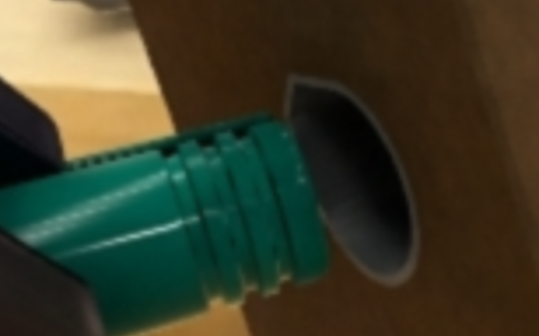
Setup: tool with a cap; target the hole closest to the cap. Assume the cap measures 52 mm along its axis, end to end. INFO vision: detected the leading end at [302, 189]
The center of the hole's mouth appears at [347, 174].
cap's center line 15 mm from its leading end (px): [78, 254]
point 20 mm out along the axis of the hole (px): [69, 279]
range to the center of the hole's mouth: 8.5 cm
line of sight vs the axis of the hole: 66°
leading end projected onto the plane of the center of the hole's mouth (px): [348, 172]

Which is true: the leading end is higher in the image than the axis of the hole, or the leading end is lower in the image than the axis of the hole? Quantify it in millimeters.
0 mm

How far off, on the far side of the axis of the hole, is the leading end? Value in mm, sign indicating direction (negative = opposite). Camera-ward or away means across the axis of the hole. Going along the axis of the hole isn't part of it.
0

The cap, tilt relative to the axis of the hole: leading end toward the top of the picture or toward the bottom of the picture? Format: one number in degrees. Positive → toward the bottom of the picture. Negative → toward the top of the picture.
4

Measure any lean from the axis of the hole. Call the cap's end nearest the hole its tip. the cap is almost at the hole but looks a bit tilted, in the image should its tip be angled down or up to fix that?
its tip should be angled up.

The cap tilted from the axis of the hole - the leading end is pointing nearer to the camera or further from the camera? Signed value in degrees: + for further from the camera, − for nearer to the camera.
-14
